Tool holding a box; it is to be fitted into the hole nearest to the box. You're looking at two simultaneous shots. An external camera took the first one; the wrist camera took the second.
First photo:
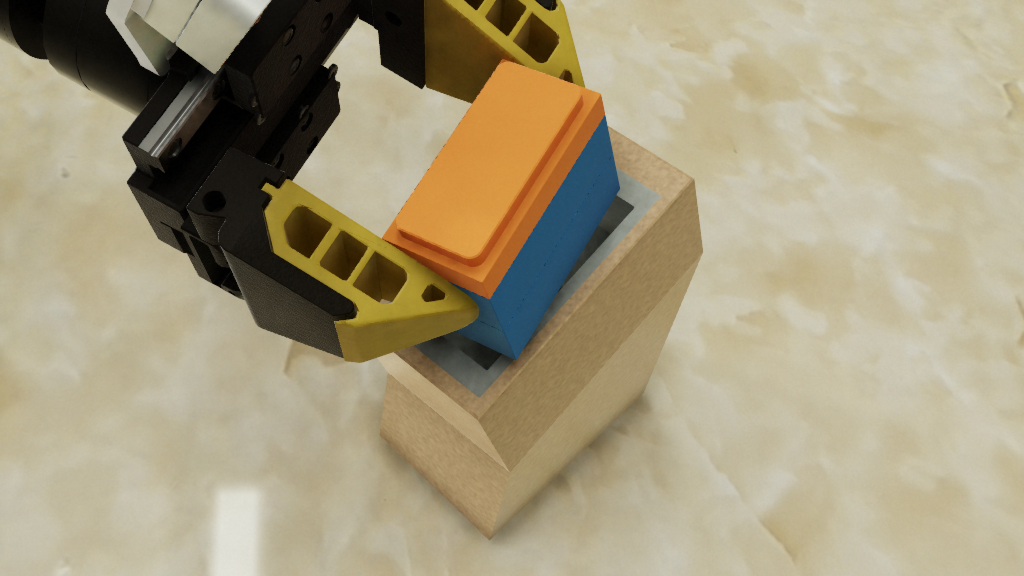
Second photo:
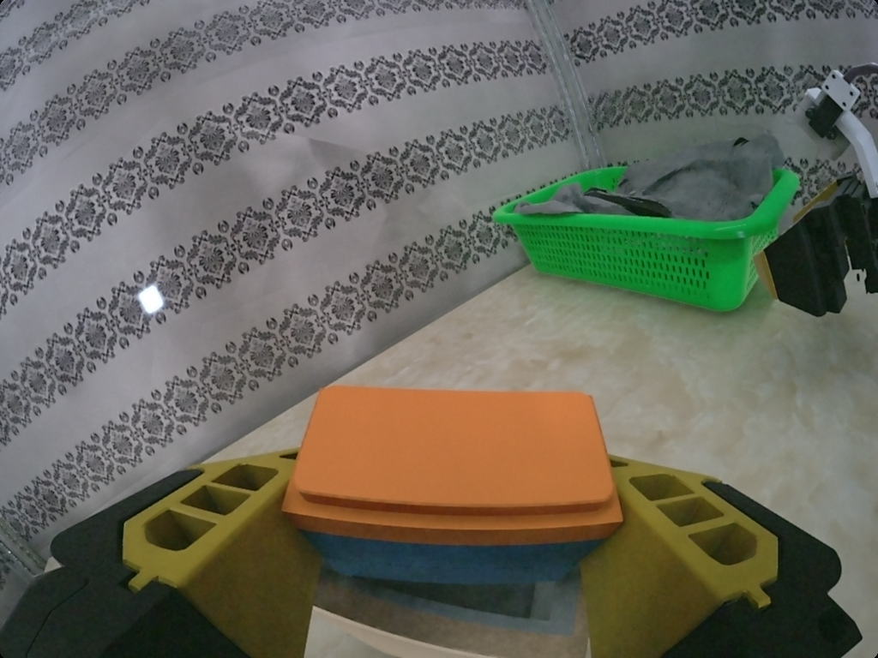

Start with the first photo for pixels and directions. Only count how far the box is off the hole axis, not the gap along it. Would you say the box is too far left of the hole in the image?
No
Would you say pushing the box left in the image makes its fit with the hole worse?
No
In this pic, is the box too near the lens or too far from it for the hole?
Too near
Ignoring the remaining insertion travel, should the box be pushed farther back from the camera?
Yes.
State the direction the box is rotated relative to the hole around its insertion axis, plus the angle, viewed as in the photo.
counterclockwise, 12°
